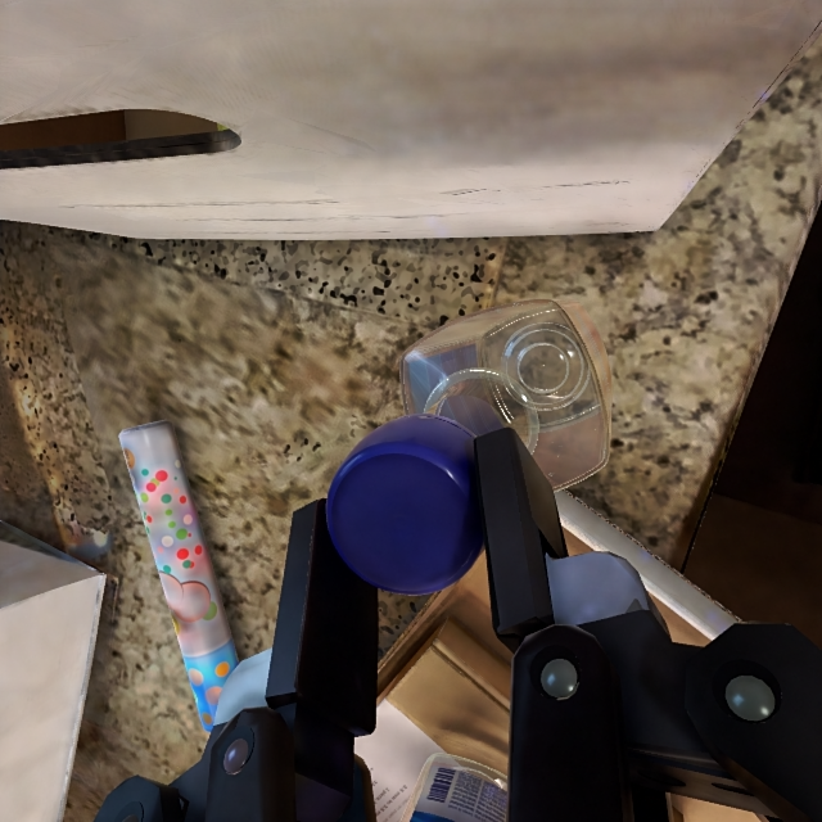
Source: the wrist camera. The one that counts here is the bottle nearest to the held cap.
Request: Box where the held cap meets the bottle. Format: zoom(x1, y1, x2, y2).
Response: zoom(310, 310, 580, 580)
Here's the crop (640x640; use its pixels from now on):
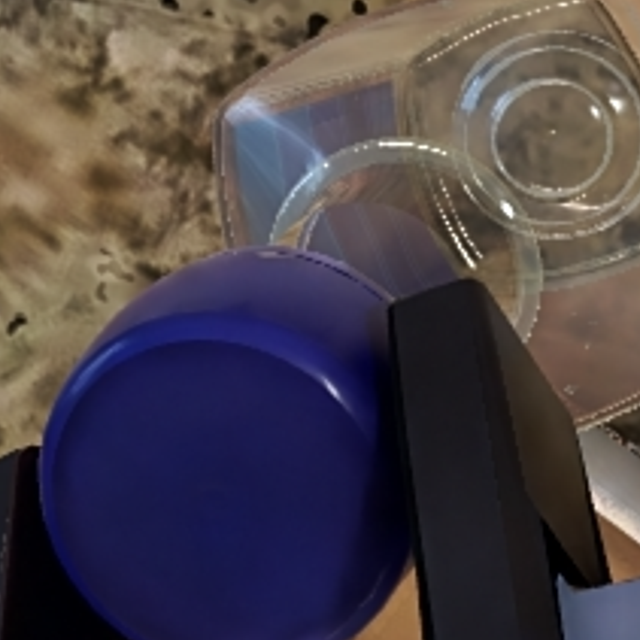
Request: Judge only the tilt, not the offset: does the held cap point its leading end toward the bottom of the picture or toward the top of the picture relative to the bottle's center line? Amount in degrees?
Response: Up, 2 degrees
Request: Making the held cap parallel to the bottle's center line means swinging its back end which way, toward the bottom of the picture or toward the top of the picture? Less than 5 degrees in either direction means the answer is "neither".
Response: neither
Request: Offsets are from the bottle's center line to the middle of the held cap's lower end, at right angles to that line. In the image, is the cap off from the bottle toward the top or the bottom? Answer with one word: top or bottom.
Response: bottom
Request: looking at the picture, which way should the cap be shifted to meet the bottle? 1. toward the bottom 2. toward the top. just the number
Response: 2
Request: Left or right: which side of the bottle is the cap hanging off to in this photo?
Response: left
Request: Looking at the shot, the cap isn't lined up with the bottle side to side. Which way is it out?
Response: Left
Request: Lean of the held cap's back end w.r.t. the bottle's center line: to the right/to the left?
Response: Right
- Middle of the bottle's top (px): (360, 311)
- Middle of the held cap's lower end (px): (277, 407)
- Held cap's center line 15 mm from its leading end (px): (236, 471)
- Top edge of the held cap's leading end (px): (276, 241)
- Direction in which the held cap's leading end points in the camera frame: [0.24, -0.22, 0.95]
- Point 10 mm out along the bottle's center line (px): (335, 334)
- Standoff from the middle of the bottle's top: 23.2 mm
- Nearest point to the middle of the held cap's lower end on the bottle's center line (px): (295, 369)
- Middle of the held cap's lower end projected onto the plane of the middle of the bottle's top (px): (344, 343)
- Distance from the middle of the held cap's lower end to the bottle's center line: 3.9 mm
